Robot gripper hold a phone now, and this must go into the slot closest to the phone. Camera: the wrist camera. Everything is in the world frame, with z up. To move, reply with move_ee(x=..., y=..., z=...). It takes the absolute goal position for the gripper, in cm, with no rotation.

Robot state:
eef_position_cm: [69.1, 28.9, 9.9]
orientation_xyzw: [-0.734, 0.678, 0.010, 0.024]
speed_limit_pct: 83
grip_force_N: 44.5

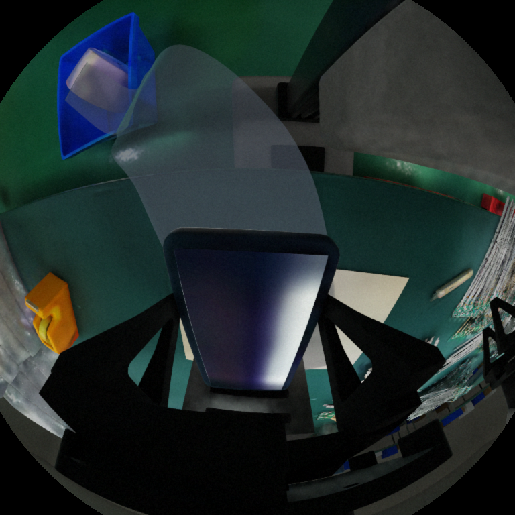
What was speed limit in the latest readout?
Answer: 83%
